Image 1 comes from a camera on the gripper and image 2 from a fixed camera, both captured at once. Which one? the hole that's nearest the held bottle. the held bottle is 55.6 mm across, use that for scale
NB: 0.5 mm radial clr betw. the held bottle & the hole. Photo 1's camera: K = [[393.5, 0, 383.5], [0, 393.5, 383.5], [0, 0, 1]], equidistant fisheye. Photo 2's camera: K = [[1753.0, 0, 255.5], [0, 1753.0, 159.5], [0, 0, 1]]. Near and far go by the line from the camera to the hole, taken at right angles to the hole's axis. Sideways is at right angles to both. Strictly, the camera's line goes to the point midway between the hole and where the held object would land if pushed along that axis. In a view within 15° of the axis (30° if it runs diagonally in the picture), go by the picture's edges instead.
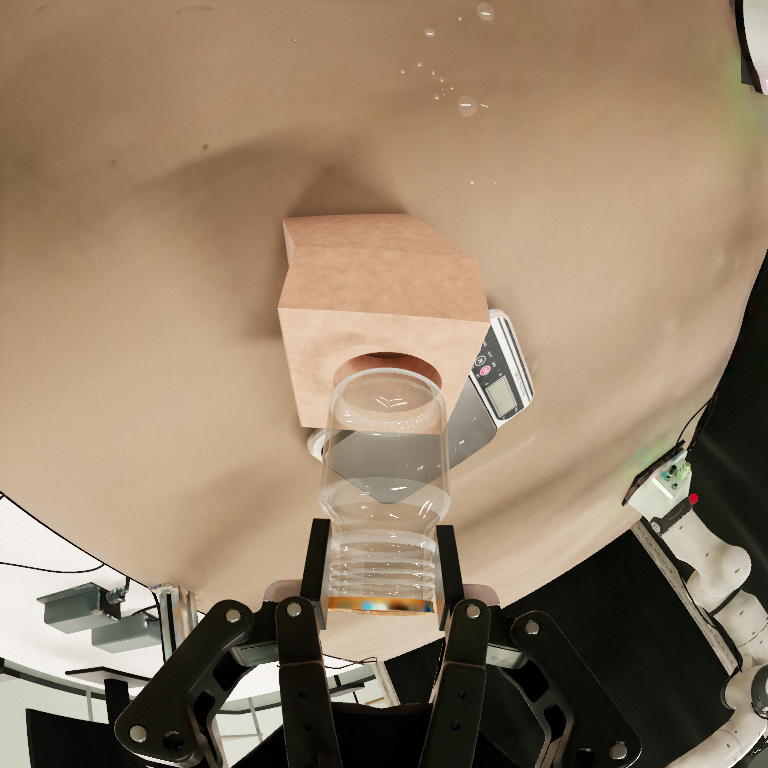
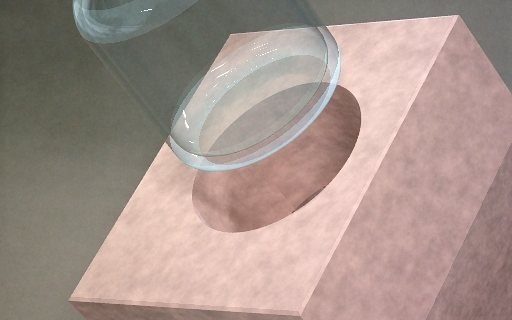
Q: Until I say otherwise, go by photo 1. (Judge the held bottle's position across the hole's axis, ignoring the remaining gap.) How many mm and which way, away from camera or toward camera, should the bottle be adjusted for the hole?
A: 7.1 mm away from the camera.

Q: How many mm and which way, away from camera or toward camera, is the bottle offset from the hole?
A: 7.1 mm toward the camera.

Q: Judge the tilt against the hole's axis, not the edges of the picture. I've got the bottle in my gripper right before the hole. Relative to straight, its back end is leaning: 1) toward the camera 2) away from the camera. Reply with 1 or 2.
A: 1

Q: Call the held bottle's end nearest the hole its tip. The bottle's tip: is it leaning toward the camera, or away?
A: away

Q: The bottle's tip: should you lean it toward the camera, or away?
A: toward

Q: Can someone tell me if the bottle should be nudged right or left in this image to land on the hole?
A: It should be nudged left.
